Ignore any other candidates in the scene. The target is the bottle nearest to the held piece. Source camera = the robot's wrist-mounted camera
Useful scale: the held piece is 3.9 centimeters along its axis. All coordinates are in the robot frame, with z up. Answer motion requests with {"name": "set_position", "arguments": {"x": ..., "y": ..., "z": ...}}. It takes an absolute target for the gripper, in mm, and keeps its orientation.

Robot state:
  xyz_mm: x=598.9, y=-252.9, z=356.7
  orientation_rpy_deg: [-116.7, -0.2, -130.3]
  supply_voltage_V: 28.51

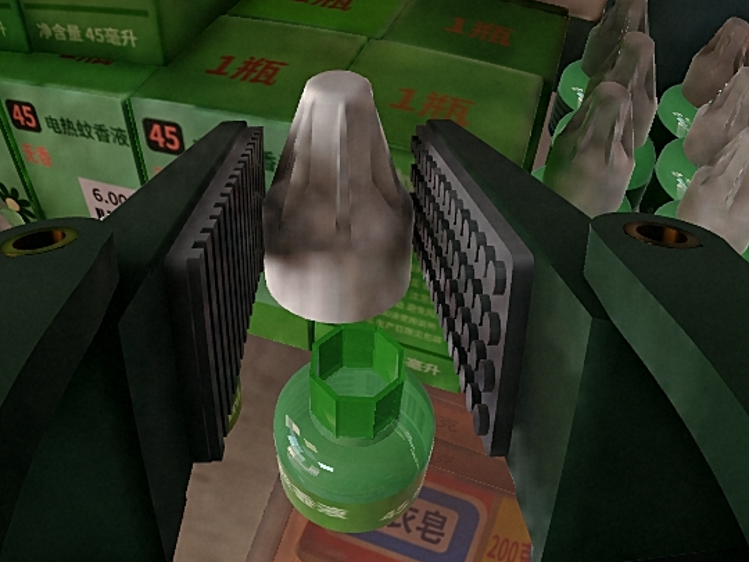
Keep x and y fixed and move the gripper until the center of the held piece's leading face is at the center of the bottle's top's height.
{"name": "set_position", "arguments": {"x": 598.9, "y": -252.9, "z": 330.9}}
